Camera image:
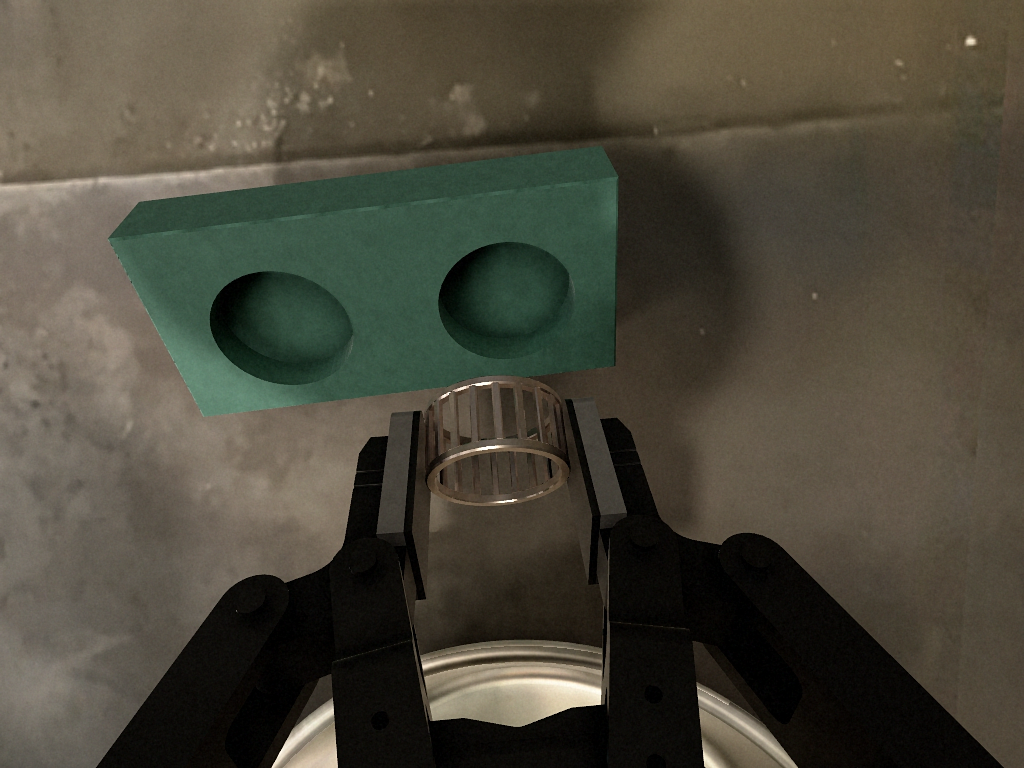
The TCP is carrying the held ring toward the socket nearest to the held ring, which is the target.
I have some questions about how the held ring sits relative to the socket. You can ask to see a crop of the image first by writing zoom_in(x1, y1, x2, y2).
zoom_in(300, 110, 670, 480)
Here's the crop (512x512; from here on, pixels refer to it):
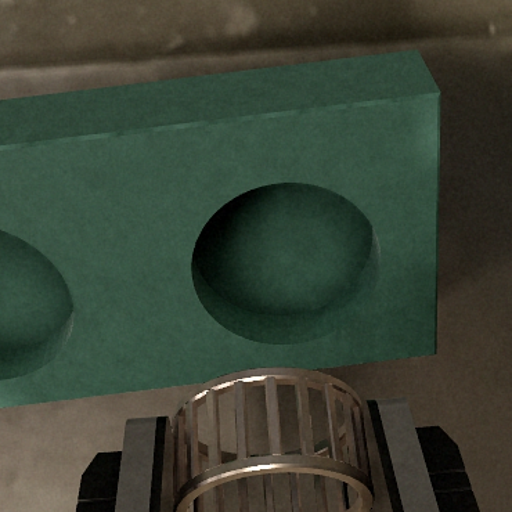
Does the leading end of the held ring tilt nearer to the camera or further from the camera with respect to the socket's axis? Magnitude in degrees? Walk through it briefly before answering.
If it were straight, the held ring would be seen about 42° from end-on
It's seen about 61° from end-on
Its back end leans 61 - 42 = 19° further from the camera, so its leading end points nearer to the camera
Answer: Nearer, 19°
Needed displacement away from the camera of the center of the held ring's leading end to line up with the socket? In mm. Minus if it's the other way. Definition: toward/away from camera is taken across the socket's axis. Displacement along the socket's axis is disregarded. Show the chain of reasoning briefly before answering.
Leading end at (267, 416), socket at (286, 269)
Gap along the axis ≈ 36.0 mm
Pushed straight in, it lands at (256, 300)
Its miss has a component of 28.1 px further from the camera
Scale that way ≈ 4.09 px/mm
Offset = 28.1 / 4.09 = 6.9 mm
Answer: -6.9
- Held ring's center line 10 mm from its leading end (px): (271, 467)
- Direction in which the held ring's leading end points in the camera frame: [-0.08, -0.85, 0.52]
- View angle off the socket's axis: 33°
